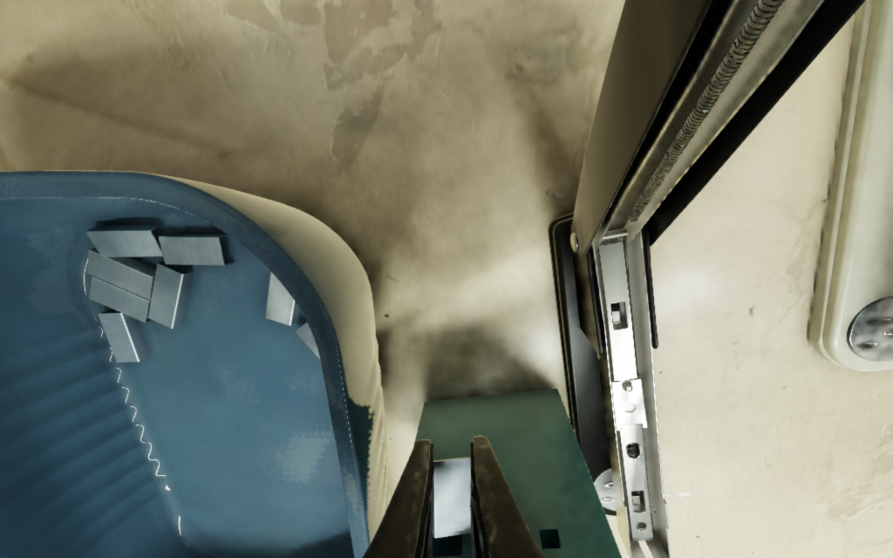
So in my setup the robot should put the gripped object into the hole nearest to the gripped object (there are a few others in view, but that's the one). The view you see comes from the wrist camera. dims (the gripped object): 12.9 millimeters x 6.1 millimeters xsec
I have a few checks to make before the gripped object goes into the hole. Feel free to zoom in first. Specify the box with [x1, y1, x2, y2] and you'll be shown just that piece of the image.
[350, 368, 540, 558]
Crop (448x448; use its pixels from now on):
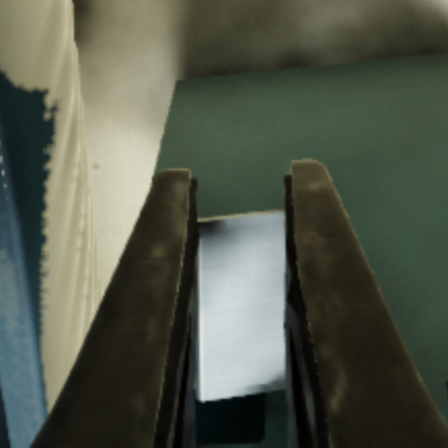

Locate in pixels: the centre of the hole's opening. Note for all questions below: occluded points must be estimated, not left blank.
[210, 412]

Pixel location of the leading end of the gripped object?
[244, 371]

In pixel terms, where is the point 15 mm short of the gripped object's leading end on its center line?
[244, 275]

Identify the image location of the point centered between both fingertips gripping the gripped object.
[242, 220]

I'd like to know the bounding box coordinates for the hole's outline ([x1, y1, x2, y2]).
[150, 380, 267, 446]

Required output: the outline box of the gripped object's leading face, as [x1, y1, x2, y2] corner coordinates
[192, 342, 298, 402]

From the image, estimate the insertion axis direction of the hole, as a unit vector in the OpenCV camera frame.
[0.18, 0.95, 0.27]

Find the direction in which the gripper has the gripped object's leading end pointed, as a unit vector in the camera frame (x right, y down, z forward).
[0.01, 0.97, 0.24]

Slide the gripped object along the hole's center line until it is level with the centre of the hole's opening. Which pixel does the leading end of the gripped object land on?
[248, 389]

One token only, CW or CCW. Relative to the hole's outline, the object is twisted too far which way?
CCW

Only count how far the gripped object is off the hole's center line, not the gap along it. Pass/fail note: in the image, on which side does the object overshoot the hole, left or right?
Right

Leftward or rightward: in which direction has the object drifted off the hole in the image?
Rightward

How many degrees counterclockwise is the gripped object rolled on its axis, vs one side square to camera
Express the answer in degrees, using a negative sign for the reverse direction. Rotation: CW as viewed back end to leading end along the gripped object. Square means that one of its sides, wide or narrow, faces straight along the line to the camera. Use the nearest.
9

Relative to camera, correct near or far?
Near

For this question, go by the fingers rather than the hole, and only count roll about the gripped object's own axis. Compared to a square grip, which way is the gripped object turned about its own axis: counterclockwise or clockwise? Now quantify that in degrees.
9° counterclockwise

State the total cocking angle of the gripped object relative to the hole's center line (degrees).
10
